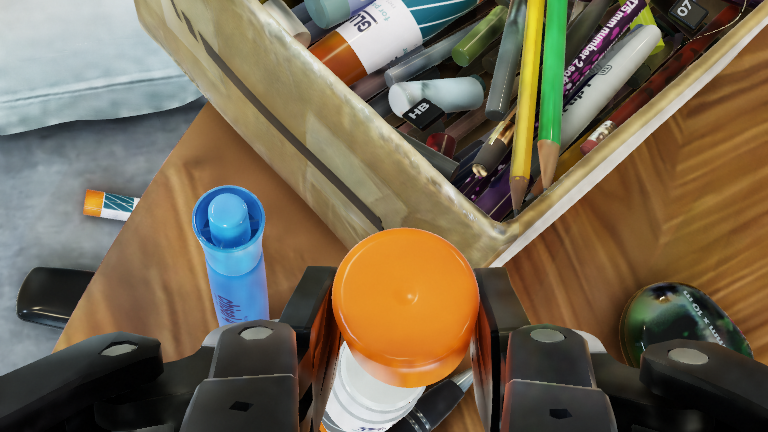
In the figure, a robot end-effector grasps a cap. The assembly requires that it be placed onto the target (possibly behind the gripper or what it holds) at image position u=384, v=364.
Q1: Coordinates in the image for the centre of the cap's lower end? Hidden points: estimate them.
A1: (407, 324)
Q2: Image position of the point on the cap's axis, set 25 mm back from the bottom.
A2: (408, 294)
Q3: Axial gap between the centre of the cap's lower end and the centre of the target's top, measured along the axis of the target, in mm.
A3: Unclear when looking along the axis: about 24 to 43 mm. A side view would settle it.
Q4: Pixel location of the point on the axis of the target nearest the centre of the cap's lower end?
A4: (407, 334)
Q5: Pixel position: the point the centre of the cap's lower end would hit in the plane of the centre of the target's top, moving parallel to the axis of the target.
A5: (384, 355)
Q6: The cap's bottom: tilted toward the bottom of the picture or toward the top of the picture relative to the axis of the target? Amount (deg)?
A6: Up, 1°
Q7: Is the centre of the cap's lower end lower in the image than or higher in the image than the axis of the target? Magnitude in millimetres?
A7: Higher, 2.3 mm
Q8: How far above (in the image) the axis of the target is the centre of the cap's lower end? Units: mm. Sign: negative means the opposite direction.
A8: 2.3
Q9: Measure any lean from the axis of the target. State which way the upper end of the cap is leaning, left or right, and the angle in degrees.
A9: Left, 10 degrees
